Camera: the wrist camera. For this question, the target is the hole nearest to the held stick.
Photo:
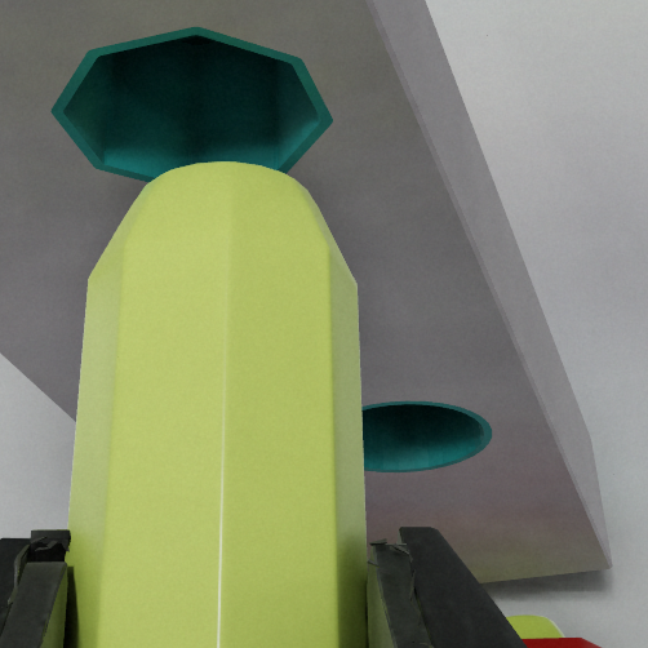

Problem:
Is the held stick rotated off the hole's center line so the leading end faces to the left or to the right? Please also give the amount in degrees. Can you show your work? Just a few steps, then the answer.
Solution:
Leading end at [225, 196]
30 mm back along its center line: [215, 623]
If it were straight, that would be at [217, 609]
The difference has a component of 0.5 px to the left
At about 15.78 px/mm, that's 0.5 / 15.78 = 0.0 mm
Its tail end leans asin(0.0 / 30) = 0° that way
So: 0 degrees
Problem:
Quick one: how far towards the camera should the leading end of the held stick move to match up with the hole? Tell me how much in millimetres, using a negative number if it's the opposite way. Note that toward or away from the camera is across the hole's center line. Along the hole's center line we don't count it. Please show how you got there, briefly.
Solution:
Leading end at [225, 196], hole at [192, 116]
Gap along the axis ≈ 7.2 mm
Pushed straight in, it lands at [227, 120]
Its miss has a component of 3.1 px further from the camera
Scale that way ≈ 7.24 px/mm
Offset = 3.1 / 7.24 = 0.4 mm
So: 0.4
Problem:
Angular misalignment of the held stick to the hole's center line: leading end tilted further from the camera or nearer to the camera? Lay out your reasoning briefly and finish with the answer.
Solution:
If it were straight, the held stick would be seen about 58° from end-on
It's seen about 65° from end-on
Its tail end leans 65 - 58 = 7° further from the camera, so its leading end points nearer to the camera
So: Nearer
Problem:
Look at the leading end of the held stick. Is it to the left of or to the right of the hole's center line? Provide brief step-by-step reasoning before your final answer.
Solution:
Leading end at [225, 196], hole at [192, 116]
Gap along the axis ≈ 7.2 mm
Pushed straight in, it lands at [227, 120]
Its miss has a component of 34.4 px to the right
Scale that way ≈ 12.39 px/mm
Offset = 34.4 / 12.39 = 2.8 mm
So: Right
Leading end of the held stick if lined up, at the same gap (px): [189, 193]
